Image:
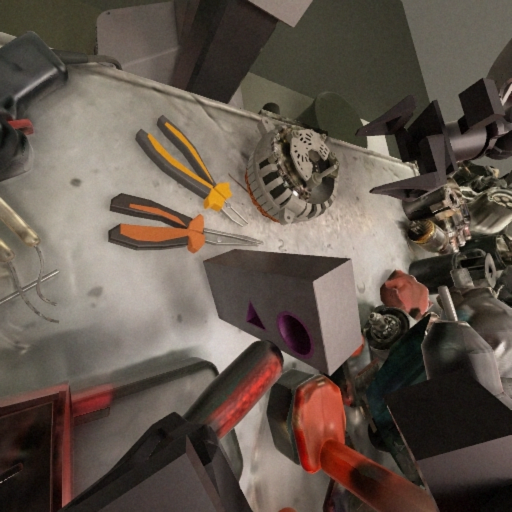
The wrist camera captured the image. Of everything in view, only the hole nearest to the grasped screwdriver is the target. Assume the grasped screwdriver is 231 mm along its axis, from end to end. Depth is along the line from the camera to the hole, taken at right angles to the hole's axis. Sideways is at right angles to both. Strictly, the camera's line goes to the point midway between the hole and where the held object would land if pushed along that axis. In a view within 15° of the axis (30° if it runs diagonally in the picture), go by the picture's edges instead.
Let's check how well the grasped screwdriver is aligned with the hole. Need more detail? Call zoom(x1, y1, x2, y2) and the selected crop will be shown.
zoom(150, 260, 350, 460)
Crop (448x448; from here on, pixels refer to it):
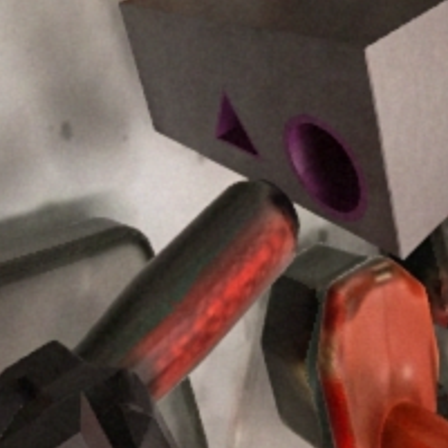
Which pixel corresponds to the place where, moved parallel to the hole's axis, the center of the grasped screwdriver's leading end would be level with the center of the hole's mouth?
(320, 171)
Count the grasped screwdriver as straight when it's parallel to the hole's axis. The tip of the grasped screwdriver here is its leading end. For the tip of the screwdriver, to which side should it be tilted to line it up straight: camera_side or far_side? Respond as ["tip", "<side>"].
["tip", "camera_side"]
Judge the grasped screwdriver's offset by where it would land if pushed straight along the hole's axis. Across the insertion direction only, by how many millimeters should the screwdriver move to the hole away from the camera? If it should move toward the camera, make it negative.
-3 mm
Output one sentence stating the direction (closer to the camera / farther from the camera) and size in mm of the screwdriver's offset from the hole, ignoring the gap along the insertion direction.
The screwdriver is 3 mm farther from the camera.
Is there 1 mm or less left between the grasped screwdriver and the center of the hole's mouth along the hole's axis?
No
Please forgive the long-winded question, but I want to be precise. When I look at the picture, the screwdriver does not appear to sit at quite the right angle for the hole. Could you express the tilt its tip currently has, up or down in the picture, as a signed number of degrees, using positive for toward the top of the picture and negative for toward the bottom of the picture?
+10.1°
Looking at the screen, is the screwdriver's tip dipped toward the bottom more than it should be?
No
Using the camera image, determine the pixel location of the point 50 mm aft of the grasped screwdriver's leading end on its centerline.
(166, 327)
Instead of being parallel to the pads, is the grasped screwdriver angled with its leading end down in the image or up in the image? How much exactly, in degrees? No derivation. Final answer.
Up, 3.9°
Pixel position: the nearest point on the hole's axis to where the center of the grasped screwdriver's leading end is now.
(278, 200)
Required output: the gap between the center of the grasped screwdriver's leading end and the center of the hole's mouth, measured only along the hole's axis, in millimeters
22 mm
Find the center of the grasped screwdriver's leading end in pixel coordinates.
(275, 204)
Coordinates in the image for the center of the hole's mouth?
(323, 167)
